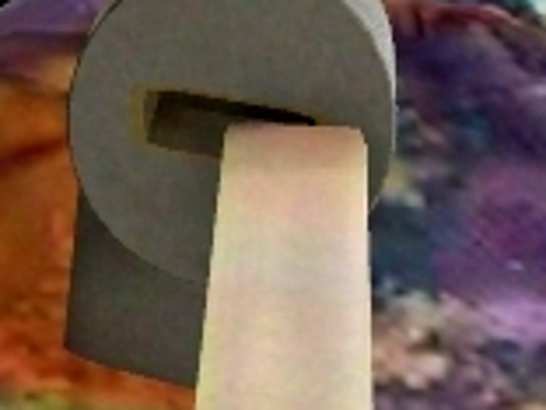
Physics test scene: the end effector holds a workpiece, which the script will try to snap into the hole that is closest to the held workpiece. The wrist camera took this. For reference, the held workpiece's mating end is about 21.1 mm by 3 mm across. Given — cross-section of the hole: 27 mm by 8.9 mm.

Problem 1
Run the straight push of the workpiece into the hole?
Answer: Not yet. Tilt the workpiece's rear end 6 degrees towards the camera, pivoting on its leading end. Turn it 7 degrees clockwise, as seen from its rear end. Shift the workpiece 10.0 mm left. Then push it straight in.
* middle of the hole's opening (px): (230,130)
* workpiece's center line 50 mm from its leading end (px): (289,283)
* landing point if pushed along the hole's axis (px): (296,129)
